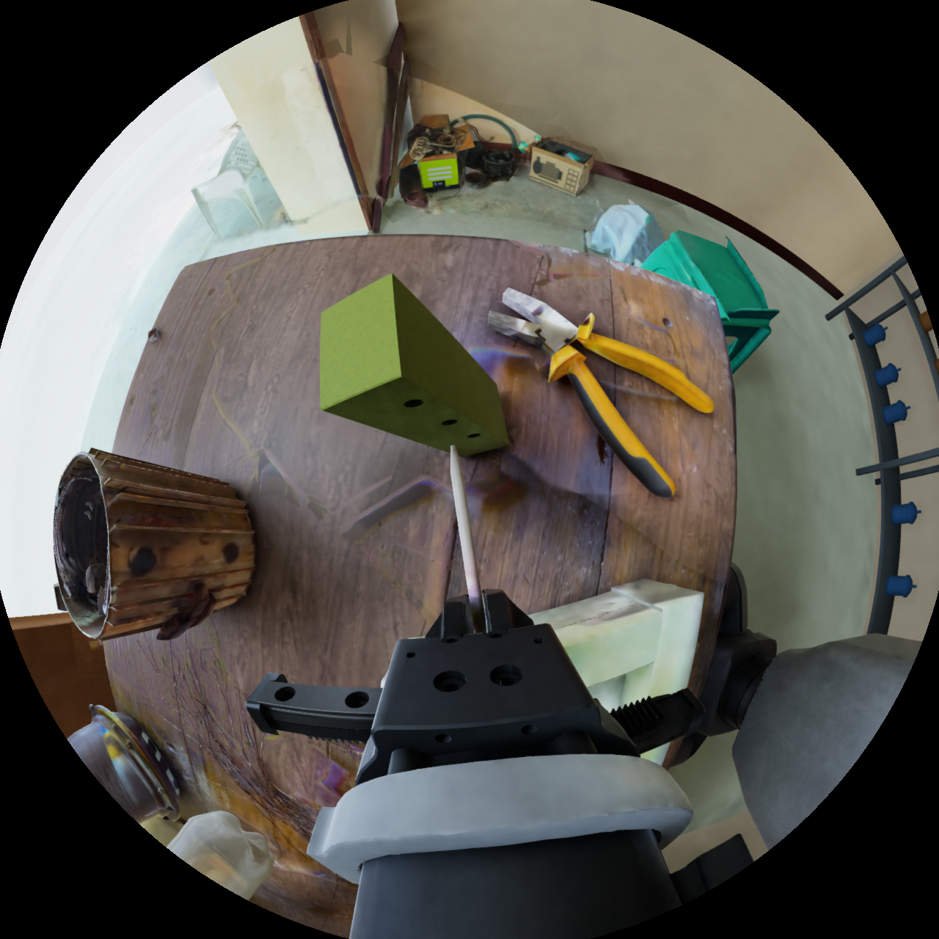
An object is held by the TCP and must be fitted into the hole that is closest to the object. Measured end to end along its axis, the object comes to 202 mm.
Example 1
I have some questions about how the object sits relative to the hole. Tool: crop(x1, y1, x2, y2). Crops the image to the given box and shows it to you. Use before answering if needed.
crop(410, 390, 520, 500)
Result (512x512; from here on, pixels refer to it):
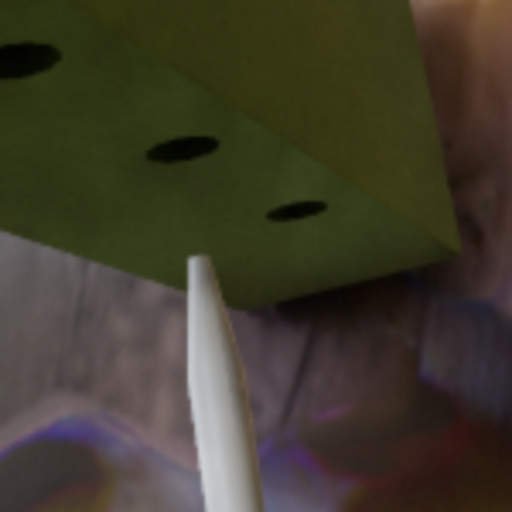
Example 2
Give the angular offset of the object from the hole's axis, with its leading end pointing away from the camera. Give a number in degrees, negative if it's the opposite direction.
4.5
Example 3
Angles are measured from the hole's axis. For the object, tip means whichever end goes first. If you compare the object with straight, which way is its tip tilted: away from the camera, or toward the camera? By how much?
Away from the camera, 4.5 degrees
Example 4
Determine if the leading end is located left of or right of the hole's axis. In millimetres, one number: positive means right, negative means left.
-0.1
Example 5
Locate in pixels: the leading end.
(199, 258)
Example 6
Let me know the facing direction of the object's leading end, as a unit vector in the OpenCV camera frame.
[-0.16, -0.96, 0.24]
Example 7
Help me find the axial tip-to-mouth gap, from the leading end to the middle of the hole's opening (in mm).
11.9
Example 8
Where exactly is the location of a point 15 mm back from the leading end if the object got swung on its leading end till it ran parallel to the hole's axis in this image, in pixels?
(223, 406)
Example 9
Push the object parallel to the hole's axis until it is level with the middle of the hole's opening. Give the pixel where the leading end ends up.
(180, 145)
